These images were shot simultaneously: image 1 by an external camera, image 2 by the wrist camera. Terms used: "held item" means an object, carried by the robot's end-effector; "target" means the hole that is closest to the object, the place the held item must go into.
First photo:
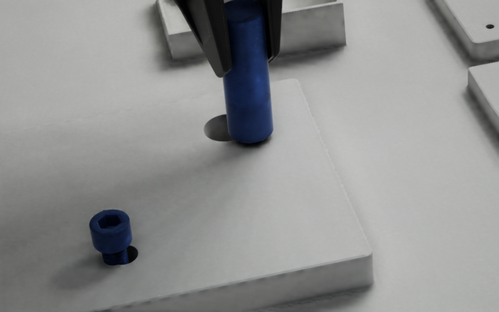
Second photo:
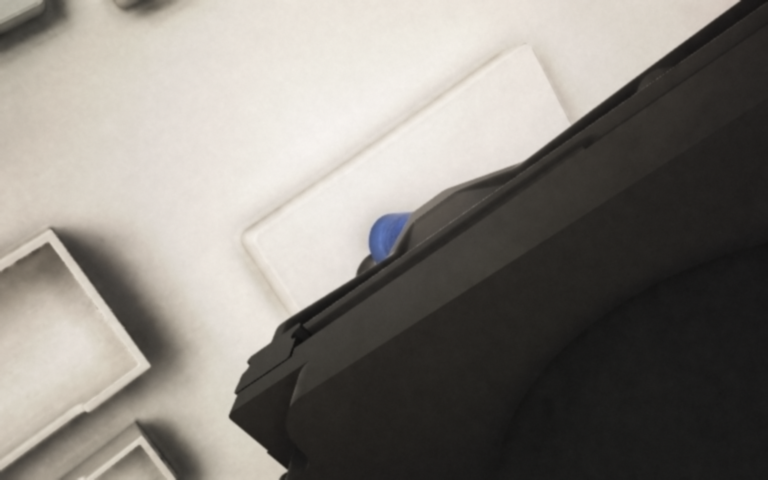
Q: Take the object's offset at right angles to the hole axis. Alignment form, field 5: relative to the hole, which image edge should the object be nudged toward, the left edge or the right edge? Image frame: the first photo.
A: Left edge
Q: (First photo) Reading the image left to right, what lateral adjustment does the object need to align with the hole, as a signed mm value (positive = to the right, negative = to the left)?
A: -8.4 mm
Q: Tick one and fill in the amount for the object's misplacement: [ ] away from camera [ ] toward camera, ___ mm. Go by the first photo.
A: Toward camera, 6.8 mm
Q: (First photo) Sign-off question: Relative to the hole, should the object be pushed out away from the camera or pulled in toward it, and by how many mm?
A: Out away from the camera, 6.8 mm
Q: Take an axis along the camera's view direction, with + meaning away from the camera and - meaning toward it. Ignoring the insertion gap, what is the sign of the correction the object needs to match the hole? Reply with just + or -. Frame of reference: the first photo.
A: +
